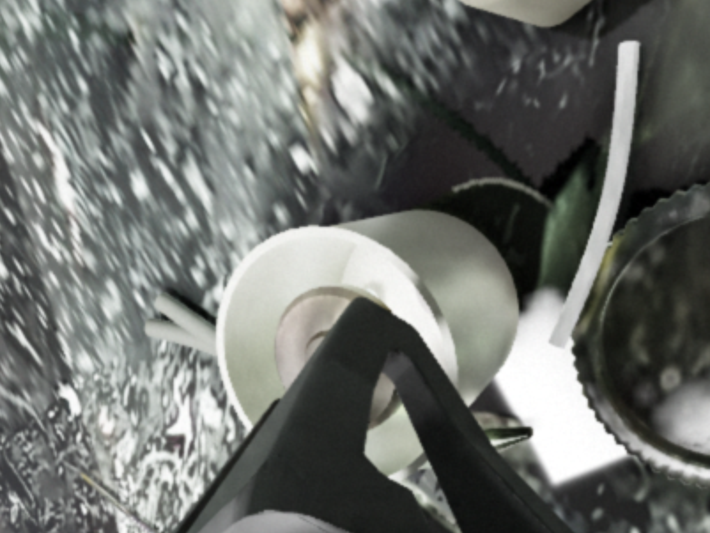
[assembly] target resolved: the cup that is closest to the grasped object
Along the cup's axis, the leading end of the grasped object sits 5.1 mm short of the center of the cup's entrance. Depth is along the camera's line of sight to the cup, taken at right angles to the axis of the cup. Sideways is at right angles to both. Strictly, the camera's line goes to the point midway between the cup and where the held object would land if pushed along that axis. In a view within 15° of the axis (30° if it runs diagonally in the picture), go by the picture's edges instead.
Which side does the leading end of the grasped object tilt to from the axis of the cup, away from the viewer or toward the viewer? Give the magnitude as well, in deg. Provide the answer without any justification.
toward, 1.1°
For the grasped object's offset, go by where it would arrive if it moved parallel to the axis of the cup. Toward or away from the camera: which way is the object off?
Toward the camera
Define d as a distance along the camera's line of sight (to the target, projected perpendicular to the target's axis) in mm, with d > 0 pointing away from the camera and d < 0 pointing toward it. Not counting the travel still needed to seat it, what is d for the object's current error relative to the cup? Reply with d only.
-8.6
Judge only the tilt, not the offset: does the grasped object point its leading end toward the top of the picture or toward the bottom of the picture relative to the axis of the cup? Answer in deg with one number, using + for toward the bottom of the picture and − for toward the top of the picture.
1.6
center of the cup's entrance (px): [328, 365]
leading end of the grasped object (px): [347, 356]
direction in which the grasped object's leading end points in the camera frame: [0.47, -0.31, 0.83]
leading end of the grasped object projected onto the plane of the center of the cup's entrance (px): [358, 350]
